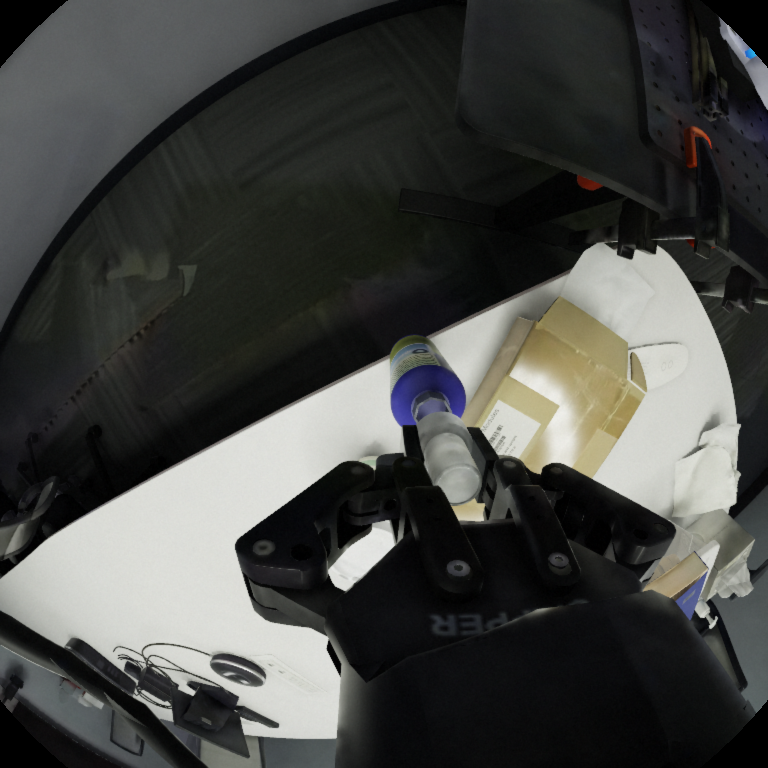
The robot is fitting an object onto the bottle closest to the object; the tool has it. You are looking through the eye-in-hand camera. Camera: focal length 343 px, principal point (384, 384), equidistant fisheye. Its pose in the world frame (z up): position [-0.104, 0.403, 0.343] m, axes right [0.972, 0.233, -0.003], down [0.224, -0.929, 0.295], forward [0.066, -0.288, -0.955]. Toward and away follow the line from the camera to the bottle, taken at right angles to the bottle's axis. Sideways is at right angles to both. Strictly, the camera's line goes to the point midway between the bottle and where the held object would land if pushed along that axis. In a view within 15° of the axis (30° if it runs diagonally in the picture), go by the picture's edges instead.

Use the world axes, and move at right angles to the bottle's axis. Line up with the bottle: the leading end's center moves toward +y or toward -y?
-y

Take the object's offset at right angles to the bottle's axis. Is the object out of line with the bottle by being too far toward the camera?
Yes

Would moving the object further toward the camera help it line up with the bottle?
No

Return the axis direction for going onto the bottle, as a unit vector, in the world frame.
[0.00, 0.00, -1.00]

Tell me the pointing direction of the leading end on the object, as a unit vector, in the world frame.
[-0.01, -0.05, -1.00]

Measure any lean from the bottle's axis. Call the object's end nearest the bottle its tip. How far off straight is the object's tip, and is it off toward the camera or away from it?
2.1°, away from the camera

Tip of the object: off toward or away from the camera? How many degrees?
Away, 2.1°

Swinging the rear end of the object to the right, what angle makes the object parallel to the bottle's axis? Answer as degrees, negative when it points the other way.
-1.9

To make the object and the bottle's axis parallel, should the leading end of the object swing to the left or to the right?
right

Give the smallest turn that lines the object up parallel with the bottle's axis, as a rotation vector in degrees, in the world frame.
[3, 0, 0]
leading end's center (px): (439, 438)
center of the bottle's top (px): (433, 415)
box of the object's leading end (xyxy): [411, 411, 467, 464]
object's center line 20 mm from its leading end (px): (446, 456)
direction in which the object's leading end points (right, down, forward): [-0.01, -0.25, 0.97]
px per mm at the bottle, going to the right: 1.7
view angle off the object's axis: 25.7°
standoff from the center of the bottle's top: 0.0353 m
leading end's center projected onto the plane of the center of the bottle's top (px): (430, 412)
